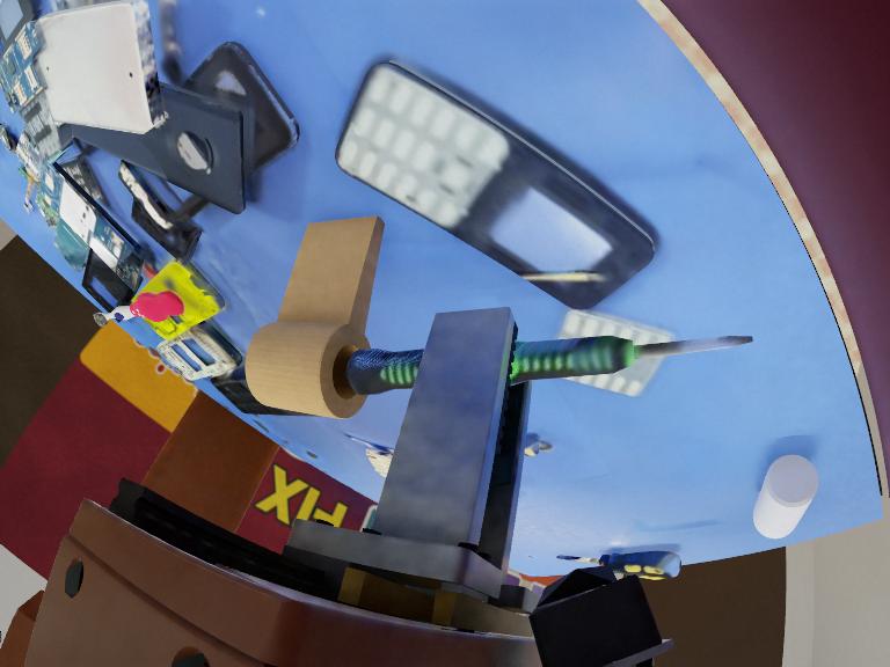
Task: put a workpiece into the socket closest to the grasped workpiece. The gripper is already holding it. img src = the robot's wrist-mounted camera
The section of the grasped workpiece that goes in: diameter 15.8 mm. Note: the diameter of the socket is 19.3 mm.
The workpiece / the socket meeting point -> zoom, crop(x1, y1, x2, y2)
crop(290, 320, 420, 450)
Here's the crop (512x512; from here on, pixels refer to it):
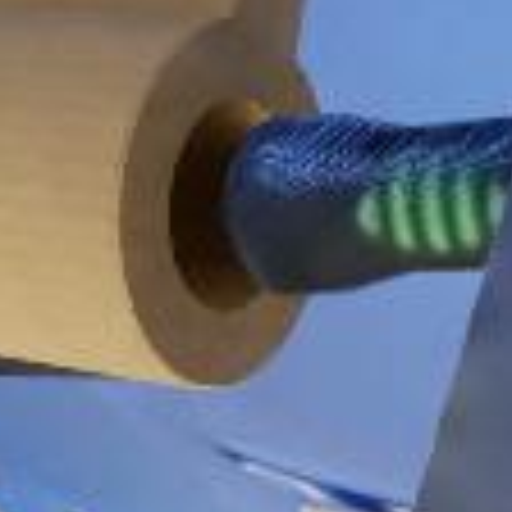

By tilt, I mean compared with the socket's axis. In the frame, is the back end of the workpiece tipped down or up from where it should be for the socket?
up

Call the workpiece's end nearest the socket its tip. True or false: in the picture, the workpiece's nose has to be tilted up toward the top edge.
True
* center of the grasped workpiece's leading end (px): (256, 208)
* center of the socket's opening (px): (233, 205)
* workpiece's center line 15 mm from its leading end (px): (404, 199)
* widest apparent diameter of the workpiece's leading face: 150 px
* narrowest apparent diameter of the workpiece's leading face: 82 px
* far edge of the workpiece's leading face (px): (296, 212)
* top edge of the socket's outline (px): (243, 97)
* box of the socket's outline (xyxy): [168, 98, 291, 311]
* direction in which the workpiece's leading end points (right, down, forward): [-0.93, 0.09, 0.36]
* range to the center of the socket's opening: 15.8 cm
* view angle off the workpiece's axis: 57°
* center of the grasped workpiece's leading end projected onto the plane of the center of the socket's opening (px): (236, 206)
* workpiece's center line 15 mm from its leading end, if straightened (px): (403, 222)
